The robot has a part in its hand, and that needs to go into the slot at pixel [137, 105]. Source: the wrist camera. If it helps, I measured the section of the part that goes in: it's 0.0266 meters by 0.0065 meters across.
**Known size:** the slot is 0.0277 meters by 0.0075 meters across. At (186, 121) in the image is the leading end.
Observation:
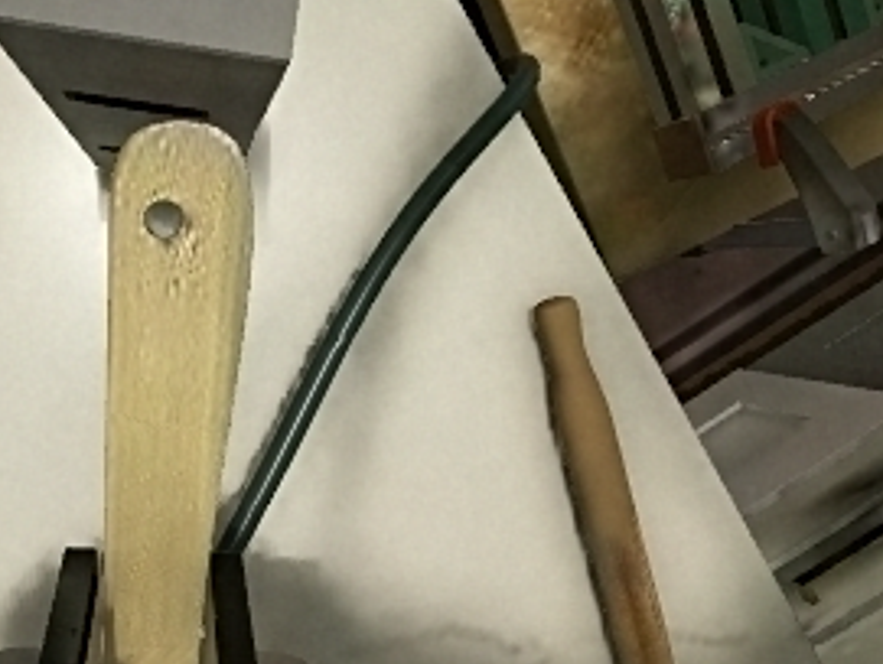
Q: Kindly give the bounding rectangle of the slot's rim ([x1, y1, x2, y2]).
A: [69, 92, 201, 117]
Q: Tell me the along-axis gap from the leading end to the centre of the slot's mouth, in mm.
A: 6.0
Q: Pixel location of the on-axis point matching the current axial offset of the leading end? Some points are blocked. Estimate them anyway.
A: (134, 135)
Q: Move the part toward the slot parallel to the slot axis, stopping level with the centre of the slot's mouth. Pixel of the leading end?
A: (190, 87)
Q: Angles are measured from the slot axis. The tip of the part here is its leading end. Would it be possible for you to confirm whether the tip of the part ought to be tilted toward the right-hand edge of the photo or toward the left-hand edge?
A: It ought to be tilted toward the right-hand edge.
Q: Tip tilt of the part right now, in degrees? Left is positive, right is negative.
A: +4°
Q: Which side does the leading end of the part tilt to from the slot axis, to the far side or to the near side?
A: Near side
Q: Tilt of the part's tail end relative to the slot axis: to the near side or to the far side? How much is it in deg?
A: 8° to the far side
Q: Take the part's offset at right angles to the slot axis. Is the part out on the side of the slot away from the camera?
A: No
